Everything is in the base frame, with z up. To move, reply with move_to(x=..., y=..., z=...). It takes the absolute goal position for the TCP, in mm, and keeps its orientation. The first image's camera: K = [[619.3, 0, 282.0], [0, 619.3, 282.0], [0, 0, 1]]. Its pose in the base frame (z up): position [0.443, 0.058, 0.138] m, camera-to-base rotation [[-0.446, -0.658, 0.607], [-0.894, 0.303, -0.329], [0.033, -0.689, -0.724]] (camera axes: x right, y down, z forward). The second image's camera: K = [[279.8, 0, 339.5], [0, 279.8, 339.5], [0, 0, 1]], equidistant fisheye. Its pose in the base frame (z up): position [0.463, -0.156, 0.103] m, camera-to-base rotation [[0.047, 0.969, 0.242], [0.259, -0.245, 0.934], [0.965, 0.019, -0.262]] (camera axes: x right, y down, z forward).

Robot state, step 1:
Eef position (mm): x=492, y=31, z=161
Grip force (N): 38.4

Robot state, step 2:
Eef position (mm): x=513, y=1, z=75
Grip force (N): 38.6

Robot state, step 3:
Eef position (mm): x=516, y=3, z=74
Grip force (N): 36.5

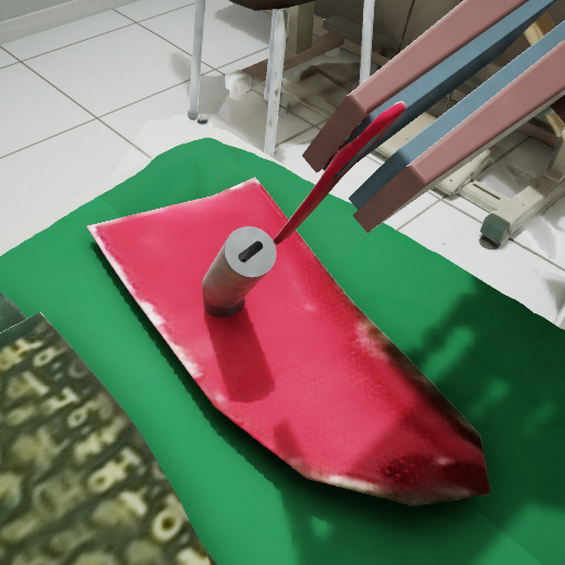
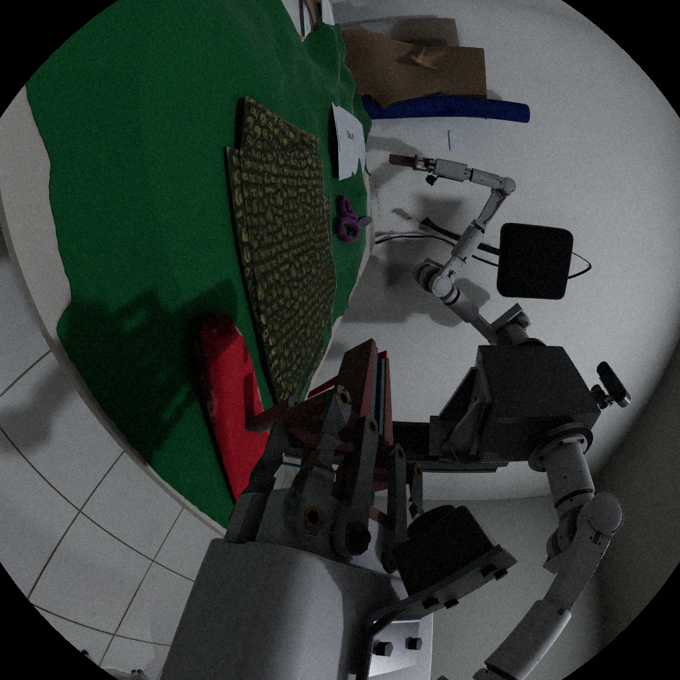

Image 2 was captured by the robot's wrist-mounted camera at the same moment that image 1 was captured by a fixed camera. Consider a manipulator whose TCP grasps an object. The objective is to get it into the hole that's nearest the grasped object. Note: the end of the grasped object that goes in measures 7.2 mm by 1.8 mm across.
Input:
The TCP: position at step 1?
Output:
x=492, y=31, z=161
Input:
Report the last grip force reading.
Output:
36.5 N
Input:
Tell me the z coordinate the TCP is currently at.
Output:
74
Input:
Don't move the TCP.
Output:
move_to(x=516, y=3, z=74)
